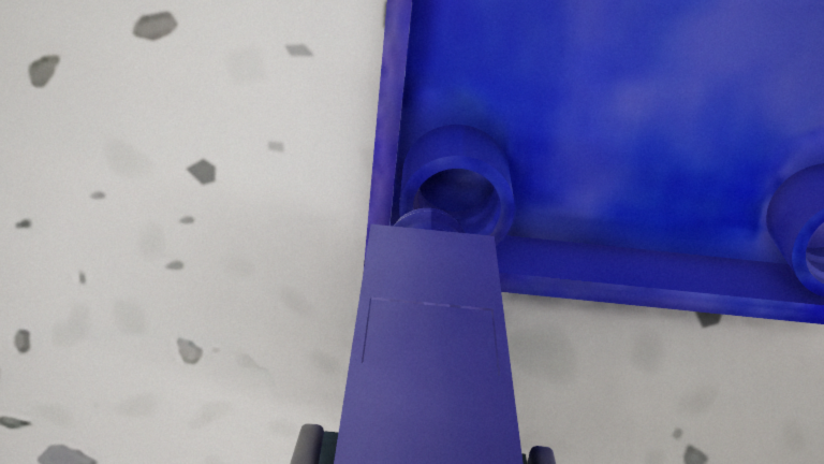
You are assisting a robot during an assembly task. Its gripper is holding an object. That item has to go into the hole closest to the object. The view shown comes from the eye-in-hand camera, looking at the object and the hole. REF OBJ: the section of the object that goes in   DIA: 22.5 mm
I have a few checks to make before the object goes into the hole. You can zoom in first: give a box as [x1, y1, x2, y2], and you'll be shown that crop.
[220, 120, 520, 420]
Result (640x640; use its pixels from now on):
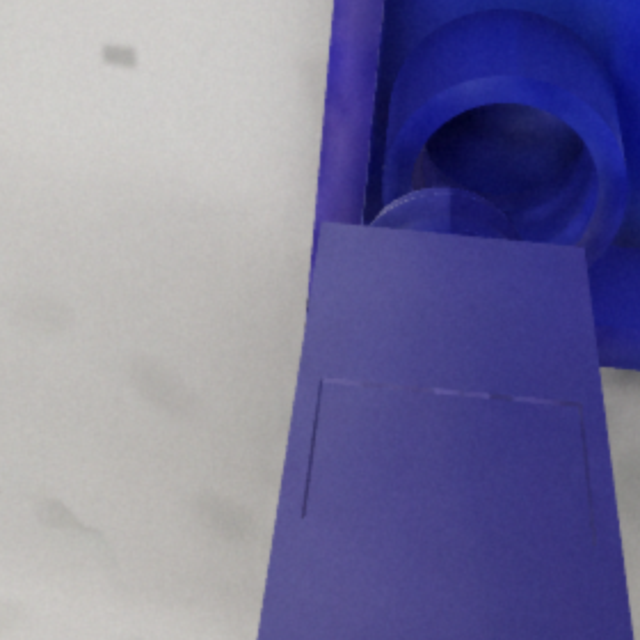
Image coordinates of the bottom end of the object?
(442, 260)
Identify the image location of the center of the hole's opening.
(504, 190)
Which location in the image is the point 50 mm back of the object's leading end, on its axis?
(437, 459)
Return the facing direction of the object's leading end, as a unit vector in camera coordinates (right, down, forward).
[0.02, -0.41, 0.91]
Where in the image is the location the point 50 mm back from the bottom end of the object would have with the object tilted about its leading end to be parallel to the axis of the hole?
(435, 475)
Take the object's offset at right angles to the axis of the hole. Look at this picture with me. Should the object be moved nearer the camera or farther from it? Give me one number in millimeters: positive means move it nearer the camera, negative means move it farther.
+2 mm
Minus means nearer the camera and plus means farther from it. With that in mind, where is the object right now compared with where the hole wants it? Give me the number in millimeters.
+2 mm
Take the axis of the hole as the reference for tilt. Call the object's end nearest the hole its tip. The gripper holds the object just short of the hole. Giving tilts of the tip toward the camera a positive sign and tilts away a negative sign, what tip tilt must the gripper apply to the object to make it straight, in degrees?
+2°
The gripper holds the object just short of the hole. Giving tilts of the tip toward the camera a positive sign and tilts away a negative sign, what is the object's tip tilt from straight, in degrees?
-2°
